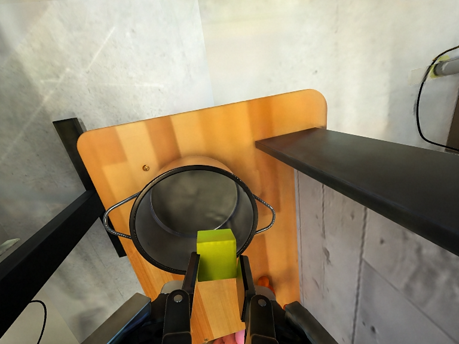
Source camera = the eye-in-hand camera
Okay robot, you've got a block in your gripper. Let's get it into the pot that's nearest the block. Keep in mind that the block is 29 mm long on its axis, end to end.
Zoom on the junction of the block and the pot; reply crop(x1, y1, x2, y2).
crop(110, 110, 340, 340)
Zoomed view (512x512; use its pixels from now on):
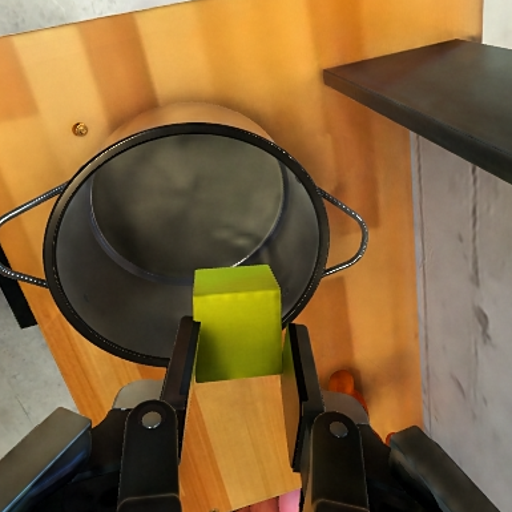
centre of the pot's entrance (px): (195,258)
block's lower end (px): (233,302)
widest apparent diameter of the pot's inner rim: 268 px
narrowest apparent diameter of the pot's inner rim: 225 px
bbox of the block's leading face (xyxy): [194, 263, 270, 342]
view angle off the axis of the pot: 34°
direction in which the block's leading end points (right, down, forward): [-0.14, 0.00, 0.99]
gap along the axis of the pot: 31.5 mm
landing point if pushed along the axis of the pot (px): (225,257)
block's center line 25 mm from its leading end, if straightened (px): (241,351)

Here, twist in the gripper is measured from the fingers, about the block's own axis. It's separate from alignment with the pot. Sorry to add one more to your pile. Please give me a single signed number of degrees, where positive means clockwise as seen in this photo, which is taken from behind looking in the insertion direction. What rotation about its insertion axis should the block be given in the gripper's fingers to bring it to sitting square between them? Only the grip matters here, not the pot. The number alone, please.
8

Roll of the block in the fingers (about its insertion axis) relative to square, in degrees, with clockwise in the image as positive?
-8°

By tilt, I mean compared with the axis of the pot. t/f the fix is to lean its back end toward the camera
false

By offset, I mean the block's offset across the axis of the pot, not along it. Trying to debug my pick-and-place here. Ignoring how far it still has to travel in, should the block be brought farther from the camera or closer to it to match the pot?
Closer
